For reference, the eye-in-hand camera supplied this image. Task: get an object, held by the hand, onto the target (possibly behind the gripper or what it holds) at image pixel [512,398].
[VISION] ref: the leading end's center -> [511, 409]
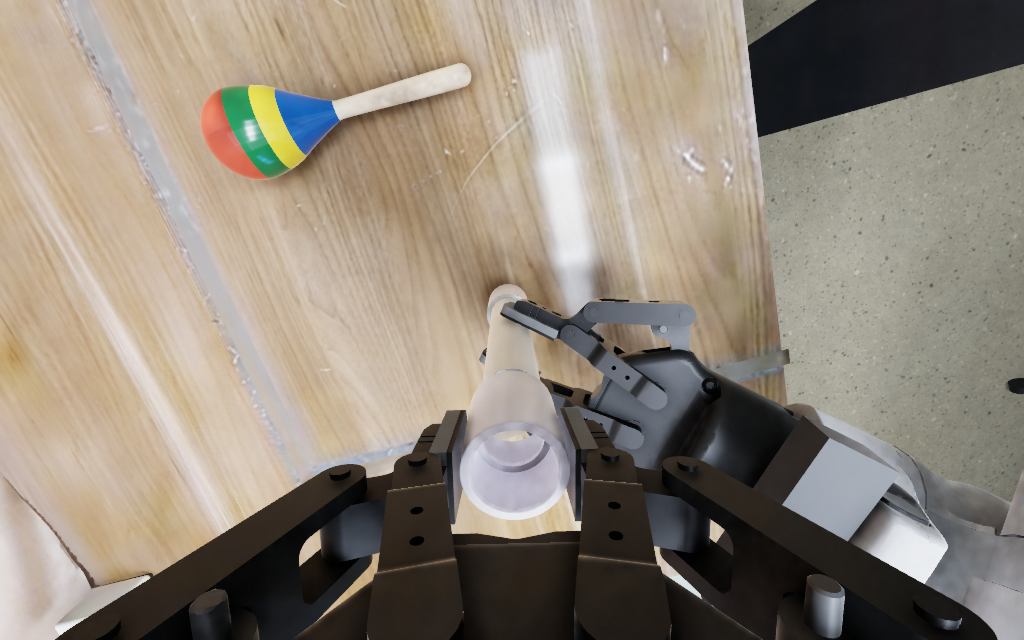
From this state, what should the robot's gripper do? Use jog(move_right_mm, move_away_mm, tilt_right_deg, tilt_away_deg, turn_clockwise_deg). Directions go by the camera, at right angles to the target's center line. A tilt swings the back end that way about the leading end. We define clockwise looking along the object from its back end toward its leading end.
jog(0.2, -0.1, 0, 2, 0)
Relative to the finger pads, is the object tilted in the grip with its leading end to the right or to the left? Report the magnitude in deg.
left, 1 degree
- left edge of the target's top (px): [480, 399]
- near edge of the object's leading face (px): [510, 370]
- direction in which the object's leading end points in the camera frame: [-0.02, -0.23, 0.97]
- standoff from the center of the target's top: 0.011 m
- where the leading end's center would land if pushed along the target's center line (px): [511, 398]
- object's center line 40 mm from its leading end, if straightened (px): [513, 469]
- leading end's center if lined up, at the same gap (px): [512, 409]
